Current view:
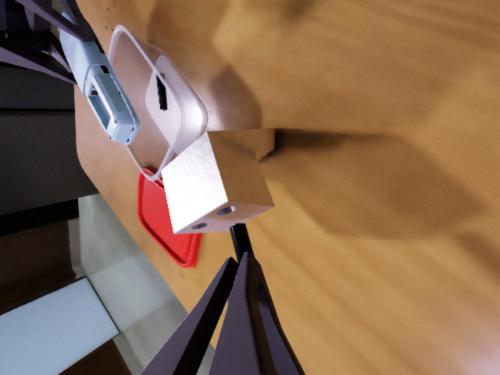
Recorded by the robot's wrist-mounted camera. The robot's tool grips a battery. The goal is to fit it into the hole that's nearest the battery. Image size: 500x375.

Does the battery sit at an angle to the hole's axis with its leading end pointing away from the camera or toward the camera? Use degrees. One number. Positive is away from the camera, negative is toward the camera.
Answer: -0.5
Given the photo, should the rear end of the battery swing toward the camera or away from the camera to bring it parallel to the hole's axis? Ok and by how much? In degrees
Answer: 0.5 degrees toward
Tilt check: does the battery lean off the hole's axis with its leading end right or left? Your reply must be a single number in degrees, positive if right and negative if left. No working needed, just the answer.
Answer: 2.2
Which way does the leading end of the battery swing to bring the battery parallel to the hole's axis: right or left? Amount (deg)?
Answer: 2.2 degrees left
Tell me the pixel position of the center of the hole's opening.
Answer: x=226, y=210
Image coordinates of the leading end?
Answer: x=236, y=223
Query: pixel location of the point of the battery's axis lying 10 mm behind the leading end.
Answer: x=241, y=239
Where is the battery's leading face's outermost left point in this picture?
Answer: x=228, y=225
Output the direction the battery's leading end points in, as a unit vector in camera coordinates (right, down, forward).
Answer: [-0.27, -0.90, 0.35]
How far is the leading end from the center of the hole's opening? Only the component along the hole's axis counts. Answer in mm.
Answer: 9.9 mm
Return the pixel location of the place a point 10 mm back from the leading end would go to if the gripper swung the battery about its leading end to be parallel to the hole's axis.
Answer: x=241, y=239
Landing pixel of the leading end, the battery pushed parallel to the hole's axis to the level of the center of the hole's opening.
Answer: x=232, y=209
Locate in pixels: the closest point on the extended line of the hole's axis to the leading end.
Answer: x=230, y=225
